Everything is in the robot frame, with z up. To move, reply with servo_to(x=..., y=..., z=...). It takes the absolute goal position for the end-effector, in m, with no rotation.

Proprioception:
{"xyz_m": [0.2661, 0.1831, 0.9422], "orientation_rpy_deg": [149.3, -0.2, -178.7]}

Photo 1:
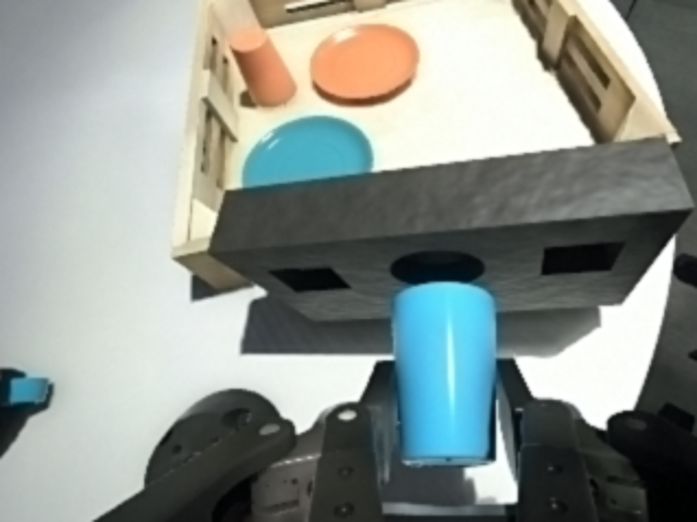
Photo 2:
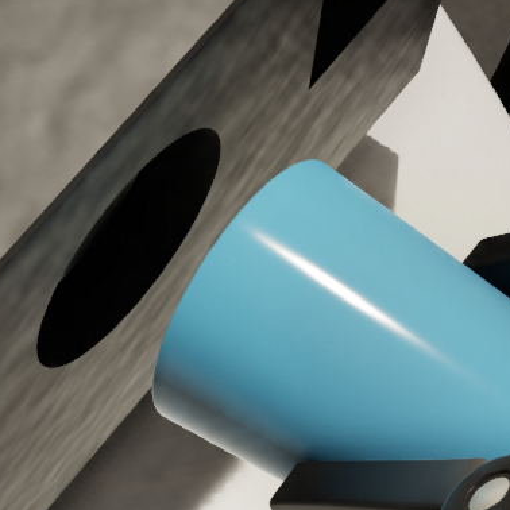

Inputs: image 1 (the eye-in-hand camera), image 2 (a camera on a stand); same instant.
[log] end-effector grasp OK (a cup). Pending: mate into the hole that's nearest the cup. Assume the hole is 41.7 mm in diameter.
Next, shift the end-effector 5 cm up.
servo_to(x=0.2661, y=0.1831, z=0.9922)
